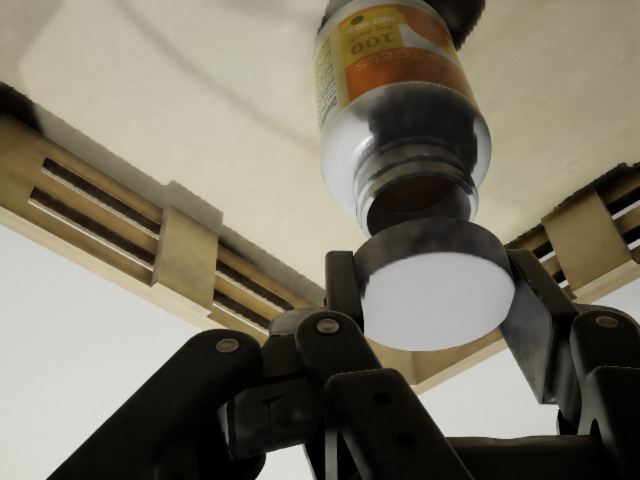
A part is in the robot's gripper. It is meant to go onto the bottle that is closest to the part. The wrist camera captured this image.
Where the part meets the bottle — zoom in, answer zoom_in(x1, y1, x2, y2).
zoom_in(260, 30, 640, 410)
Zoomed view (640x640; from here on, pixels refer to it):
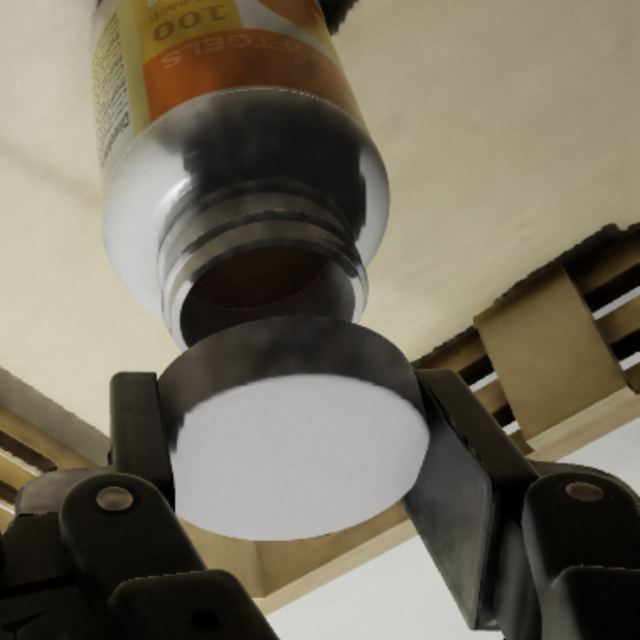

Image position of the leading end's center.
(280, 408)

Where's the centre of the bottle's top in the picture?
(267, 315)

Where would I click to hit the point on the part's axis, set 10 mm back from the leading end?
(289, 461)

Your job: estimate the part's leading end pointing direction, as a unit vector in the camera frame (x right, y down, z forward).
[-0.02, -0.74, 0.67]

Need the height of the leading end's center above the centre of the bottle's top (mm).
32.8 mm

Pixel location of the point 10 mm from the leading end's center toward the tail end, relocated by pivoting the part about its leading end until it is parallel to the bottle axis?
(292, 458)

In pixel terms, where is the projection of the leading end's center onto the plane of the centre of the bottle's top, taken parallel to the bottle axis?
(249, 269)

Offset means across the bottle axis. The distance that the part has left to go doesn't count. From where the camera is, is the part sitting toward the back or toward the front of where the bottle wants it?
front

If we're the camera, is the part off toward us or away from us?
toward us

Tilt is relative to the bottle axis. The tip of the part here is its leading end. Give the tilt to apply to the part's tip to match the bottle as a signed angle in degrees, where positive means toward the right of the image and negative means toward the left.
-3°

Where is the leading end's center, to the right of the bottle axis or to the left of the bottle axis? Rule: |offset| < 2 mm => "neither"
neither

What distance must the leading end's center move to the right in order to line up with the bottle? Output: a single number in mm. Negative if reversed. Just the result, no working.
1.3

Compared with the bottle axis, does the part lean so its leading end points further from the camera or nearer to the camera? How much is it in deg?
Nearer, 3 degrees

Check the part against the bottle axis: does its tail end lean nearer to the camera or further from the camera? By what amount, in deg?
Further, 3 degrees

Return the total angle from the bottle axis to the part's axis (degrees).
4 degrees
